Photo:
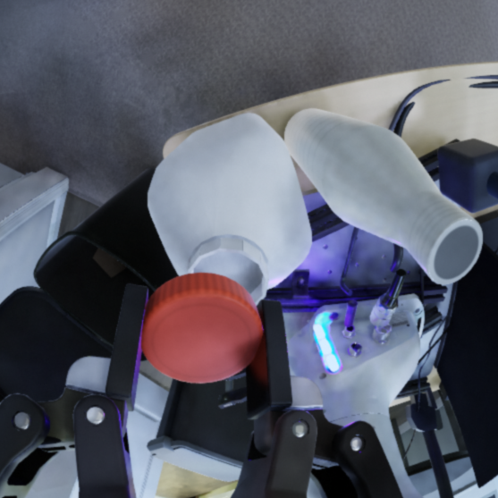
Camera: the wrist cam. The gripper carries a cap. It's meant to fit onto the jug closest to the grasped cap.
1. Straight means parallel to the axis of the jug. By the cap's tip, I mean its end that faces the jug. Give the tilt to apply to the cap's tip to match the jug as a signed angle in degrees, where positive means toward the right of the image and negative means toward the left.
+9°

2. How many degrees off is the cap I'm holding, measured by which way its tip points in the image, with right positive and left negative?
-9°

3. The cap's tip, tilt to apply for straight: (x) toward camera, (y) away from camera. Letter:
x

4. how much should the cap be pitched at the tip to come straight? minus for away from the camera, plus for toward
+7°

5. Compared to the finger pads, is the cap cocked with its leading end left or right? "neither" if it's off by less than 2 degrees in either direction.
neither
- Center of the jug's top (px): (227, 284)
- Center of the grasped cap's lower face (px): (200, 320)
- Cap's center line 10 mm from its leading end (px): (201, 338)
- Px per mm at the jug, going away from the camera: 2.0
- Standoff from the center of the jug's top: 22.7 mm
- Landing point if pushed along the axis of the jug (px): (207, 282)
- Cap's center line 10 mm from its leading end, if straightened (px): (196, 341)
